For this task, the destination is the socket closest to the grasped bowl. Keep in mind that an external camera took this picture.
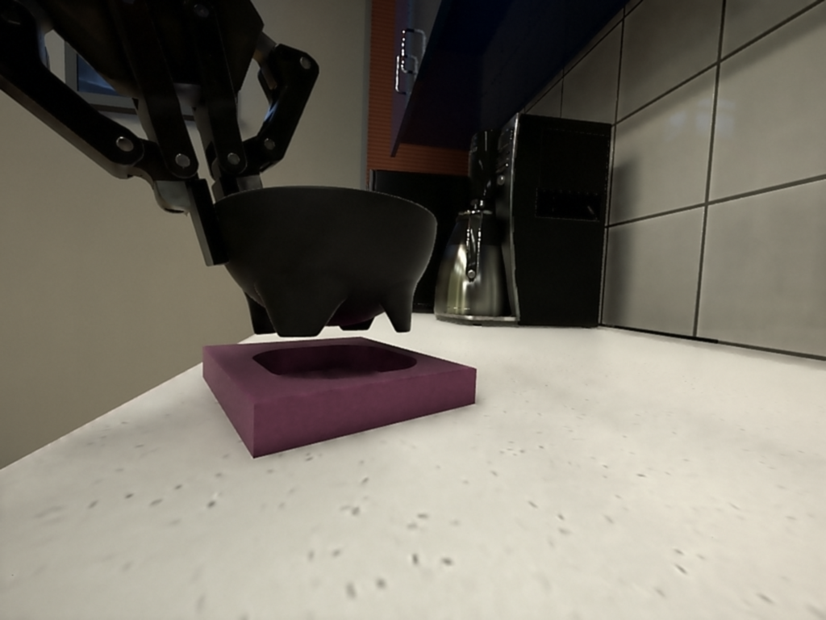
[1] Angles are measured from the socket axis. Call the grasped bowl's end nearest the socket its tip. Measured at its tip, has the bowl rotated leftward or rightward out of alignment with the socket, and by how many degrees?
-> Rightward, 2°
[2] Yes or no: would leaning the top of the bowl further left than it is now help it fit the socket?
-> no
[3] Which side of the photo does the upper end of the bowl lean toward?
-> The left.
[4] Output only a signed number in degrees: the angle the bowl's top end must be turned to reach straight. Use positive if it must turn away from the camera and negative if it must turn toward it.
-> -6
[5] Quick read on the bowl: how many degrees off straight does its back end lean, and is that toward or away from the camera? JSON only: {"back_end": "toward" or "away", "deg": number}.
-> {"back_end": "away", "deg": 6}
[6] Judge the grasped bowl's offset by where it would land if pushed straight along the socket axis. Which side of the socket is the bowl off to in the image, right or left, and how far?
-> Left, 2.7 mm
